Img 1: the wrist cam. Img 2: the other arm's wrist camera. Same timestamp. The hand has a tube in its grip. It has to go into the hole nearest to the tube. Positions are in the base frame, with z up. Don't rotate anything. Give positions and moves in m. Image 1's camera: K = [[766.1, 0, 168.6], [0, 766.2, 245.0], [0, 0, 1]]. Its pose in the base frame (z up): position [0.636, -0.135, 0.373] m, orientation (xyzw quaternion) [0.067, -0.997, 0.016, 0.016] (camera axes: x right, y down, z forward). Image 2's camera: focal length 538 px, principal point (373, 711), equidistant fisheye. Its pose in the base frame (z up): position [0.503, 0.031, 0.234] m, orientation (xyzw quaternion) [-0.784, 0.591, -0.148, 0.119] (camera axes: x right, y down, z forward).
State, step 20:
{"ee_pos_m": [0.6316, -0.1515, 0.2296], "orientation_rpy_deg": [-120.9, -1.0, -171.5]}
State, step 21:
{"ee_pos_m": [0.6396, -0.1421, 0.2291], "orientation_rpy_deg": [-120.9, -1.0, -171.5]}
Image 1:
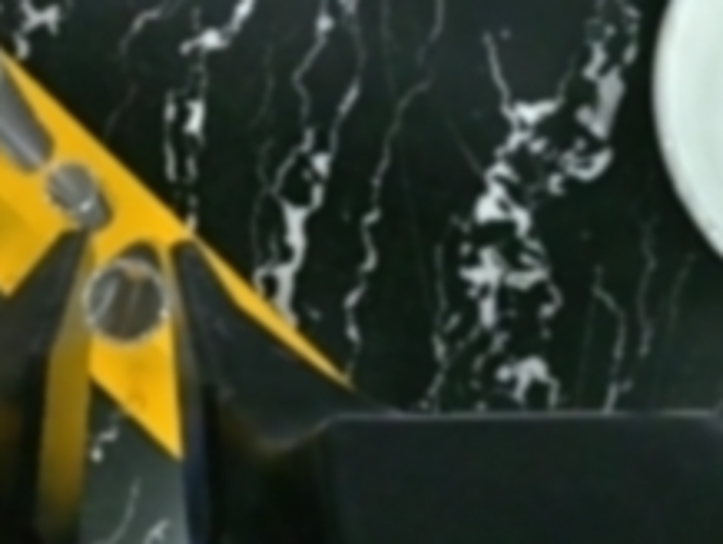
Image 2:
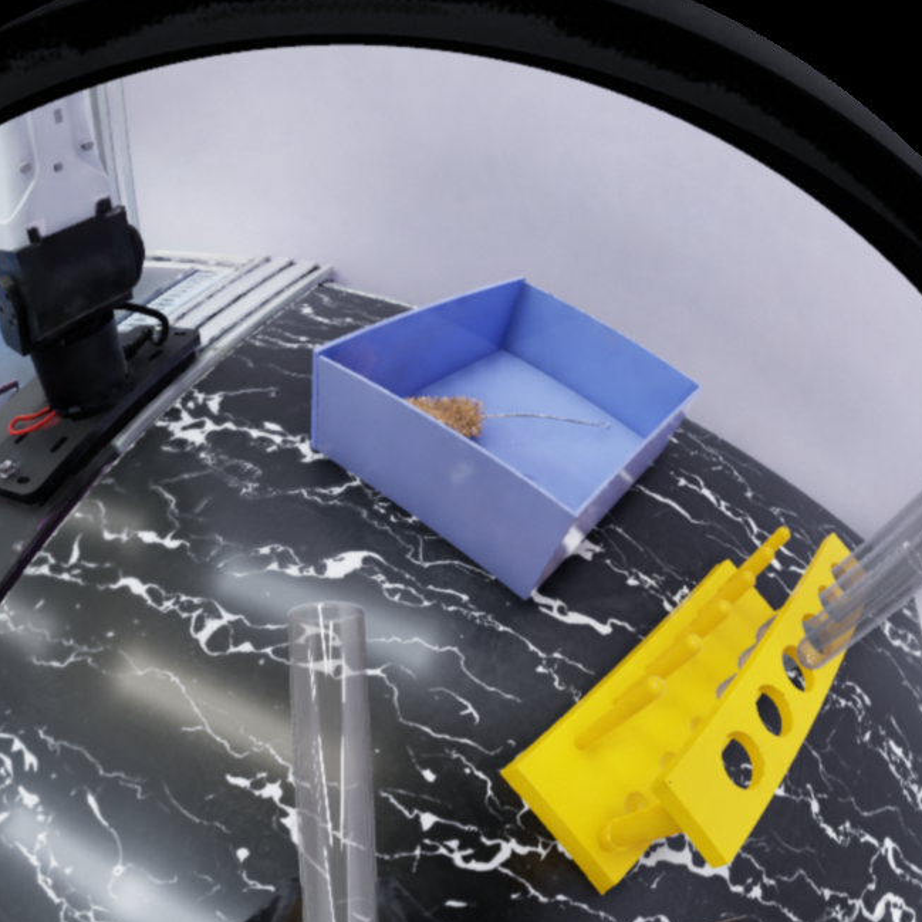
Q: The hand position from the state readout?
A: [0.6396, -0.1421, 0.2291]
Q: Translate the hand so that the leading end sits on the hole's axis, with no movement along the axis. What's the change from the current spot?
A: [-0.0035, 0.0009, 0.0000]
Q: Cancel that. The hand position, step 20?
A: [0.6316, -0.1515, 0.2296]
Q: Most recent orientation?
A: [-120.9, -1.0, -171.5]
